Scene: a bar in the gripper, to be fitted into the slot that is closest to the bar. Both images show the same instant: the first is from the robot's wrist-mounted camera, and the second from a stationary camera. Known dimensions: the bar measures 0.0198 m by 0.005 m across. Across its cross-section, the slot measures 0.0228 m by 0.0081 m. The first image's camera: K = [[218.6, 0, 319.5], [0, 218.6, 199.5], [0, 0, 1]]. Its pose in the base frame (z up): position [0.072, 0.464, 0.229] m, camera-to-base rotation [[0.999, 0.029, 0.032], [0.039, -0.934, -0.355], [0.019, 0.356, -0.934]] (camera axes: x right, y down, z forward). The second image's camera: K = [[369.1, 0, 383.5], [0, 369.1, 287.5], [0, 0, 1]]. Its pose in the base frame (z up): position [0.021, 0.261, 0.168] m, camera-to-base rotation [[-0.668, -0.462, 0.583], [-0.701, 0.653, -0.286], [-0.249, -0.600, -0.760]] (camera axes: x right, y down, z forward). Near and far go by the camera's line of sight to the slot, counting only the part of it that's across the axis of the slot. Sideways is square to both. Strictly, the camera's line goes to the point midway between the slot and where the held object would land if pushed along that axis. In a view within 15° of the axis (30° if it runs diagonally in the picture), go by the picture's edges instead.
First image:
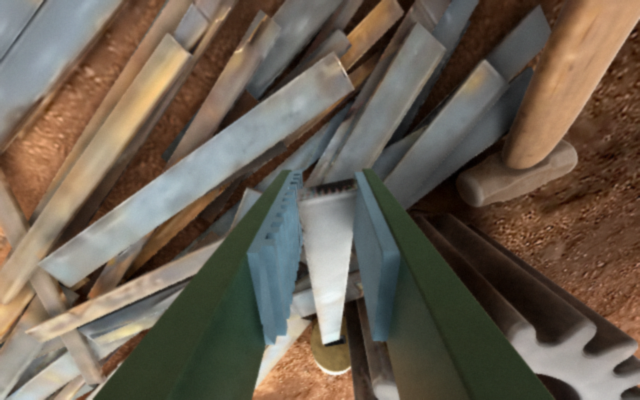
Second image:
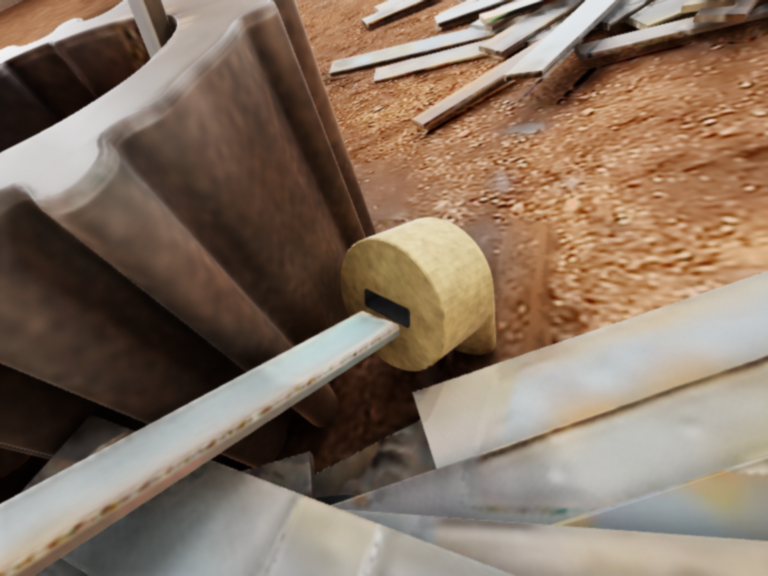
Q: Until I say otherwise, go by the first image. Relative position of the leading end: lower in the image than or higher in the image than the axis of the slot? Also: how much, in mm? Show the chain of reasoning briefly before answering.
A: Leading end at (330, 339), slot at (335, 340)
Gap along the axis ≈ 9.2 mm
Pushed straight in, it lands at (330, 341)
Its miss has a component of 0.5 px toward the bottom of the picture
Scale that way ≈ 1.02 px/mm
Offset = 0.5 / 1.02 = 0.5 mm
So: lower, 0.5 mm
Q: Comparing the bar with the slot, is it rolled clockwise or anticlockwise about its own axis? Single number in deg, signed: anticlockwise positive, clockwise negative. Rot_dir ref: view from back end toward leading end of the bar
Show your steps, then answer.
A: Across its leading end, its midline runs from (322, 342) to (339, 336)
Matched to the slot, that would run from (321, 340) to (339, 338)
So it's rolled about 7° anticlockwise
So: 7
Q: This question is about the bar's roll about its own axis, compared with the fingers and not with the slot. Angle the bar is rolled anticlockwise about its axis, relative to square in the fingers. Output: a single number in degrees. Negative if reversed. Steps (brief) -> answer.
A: Across its leading end, its midline runs from (322, 342) to (339, 336)
Square in the fingers, that would run from (321, 339) to (339, 339)
So it's rolled about 15° anticlockwise
So: 15
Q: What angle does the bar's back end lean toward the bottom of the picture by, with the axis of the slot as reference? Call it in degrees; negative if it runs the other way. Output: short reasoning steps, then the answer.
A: Leading end at (330, 339)
50 mm back along its center line: (330, 329)
If it were straight, that would be at (331, 328)
The difference has a component of 1.3 px toward the bottom of the picture
At about 1.19 px/mm, that's 1.3 / 1.19 = 1.1 mm
Its back end leans asin(1.1 / 50) = 1° that way, so its leading end points toward the top of the picture
So: 1
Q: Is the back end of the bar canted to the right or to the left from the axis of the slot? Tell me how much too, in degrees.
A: left, 1°
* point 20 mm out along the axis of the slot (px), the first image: (335, 336)
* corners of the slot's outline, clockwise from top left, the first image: (324, 338), (344, 335), (345, 343), (325, 346)
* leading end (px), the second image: (379, 323)
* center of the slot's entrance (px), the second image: (386, 307)
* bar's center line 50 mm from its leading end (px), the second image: (259, 393)
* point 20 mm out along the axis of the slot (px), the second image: (348, 329)
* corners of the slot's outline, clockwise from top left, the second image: (366, 289), (408, 309), (407, 327), (366, 306)
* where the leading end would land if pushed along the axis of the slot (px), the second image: (396, 313)
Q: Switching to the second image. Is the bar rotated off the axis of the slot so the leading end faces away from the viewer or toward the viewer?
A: away
